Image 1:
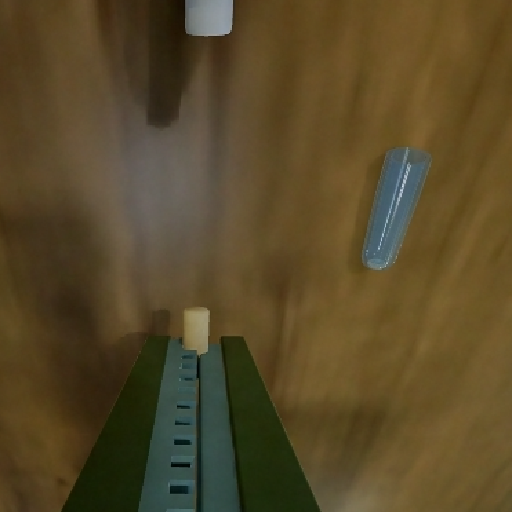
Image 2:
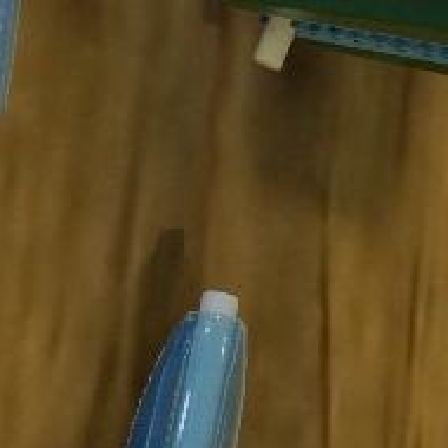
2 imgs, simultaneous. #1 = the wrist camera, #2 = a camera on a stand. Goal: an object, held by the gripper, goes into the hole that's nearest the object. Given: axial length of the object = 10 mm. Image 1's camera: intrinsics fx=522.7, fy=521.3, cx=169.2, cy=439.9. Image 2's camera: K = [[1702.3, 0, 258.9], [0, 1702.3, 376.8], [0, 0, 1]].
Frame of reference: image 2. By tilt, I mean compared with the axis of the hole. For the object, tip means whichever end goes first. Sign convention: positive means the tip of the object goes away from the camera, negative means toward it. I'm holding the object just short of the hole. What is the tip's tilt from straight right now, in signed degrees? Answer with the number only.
14
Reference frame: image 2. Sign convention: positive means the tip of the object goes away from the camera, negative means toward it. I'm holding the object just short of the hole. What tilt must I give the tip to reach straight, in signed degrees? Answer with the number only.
-14
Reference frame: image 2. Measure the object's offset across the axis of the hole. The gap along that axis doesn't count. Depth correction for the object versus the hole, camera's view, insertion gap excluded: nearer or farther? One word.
nearer
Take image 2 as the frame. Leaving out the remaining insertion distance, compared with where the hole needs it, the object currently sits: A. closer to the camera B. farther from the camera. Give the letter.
B
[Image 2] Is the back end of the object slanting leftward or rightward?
It slants rightward.
